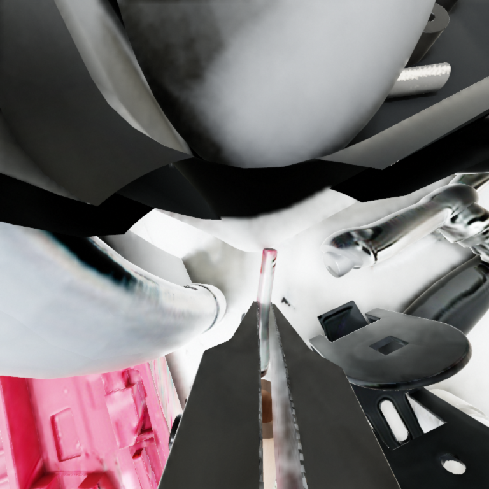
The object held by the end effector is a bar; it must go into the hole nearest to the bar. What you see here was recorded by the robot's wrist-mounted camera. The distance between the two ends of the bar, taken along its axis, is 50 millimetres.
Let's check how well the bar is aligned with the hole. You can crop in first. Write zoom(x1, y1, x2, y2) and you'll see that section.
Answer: zoom(140, 280, 310, 450)
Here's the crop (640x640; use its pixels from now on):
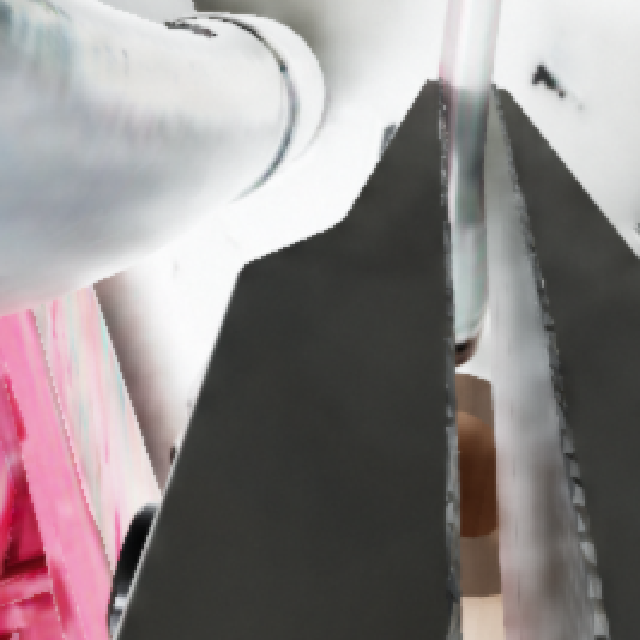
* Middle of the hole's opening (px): x=460, y=469
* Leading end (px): x=436, y=337
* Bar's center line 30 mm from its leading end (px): x=472, y=75
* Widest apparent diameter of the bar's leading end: 90 px
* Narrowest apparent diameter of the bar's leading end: 67 px
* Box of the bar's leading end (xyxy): [392, 304, 480, 375]
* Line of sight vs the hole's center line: 34°
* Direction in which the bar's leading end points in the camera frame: [-0.11, 0.99, 0.13]
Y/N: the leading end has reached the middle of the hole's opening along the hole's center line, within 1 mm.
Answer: No
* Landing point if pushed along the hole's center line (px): x=433, y=363
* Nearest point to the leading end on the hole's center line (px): x=464, y=441
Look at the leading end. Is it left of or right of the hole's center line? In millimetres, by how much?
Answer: Left, 4.2 mm
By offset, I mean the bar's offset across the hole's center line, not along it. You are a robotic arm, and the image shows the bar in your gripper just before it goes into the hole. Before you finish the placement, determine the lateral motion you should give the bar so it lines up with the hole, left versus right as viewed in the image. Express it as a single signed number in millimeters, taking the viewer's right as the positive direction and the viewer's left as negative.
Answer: +4.2 mm
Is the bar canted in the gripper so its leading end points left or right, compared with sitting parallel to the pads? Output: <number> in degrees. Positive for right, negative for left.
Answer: -2
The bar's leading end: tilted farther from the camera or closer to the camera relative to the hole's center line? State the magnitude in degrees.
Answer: Closer, 10°
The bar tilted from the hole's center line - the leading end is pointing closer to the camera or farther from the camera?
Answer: Closer
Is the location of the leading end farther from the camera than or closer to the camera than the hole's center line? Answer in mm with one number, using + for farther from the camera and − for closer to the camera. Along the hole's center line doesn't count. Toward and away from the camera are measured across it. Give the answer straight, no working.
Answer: 9.7
